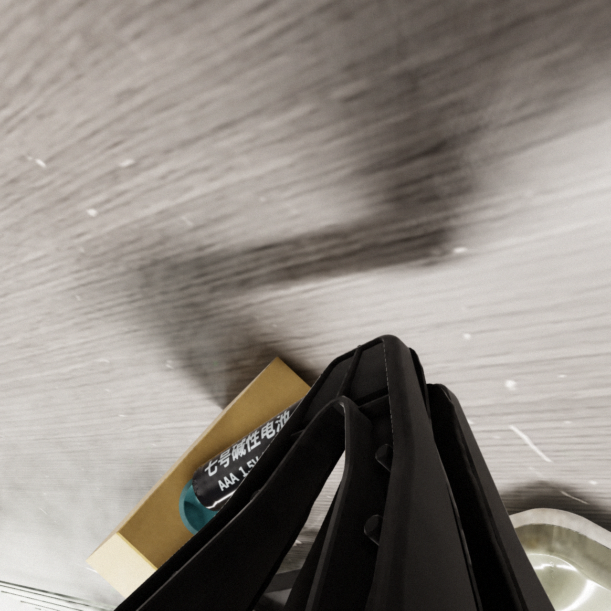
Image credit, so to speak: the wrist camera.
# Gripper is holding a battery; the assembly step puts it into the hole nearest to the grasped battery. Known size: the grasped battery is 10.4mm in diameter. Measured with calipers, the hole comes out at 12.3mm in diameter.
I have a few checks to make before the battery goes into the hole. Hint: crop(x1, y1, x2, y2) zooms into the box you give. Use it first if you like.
crop(110, 420, 280, 590)
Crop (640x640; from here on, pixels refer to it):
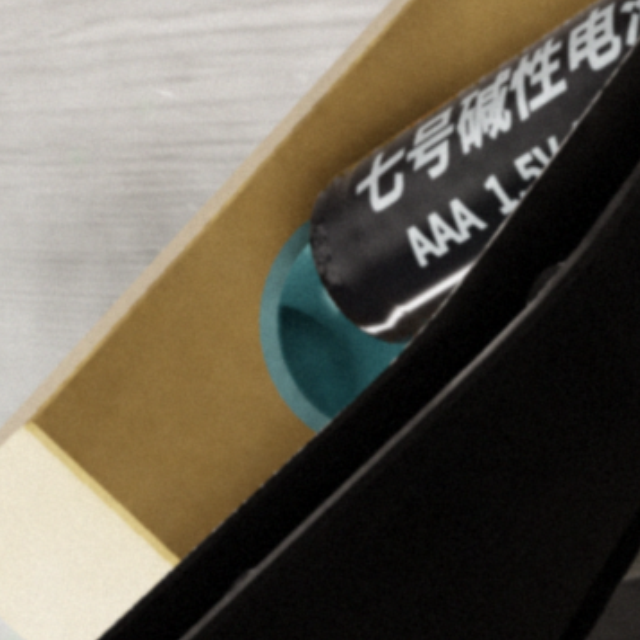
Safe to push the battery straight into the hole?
Not yet. Tilt the battery's tail end 23 degrees left and 15 degrees down in the image, pivoting on its leading end. Move the battery 1.6 mm right and 2.6 mm down in the image. Then push it straight in.
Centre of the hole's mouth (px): (383, 321)
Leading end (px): (373, 261)
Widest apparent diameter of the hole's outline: 221 px
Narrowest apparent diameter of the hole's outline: 206 px
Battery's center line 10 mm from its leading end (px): (491, 186)
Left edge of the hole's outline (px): (277, 312)
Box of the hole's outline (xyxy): [278, 214, 484, 433]
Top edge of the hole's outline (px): (389, 213)
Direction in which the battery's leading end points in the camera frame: [-0.71, 0.53, 0.46]
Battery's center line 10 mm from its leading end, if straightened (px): (426, 222)
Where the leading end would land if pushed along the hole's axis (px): (358, 272)
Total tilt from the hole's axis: 28 degrees
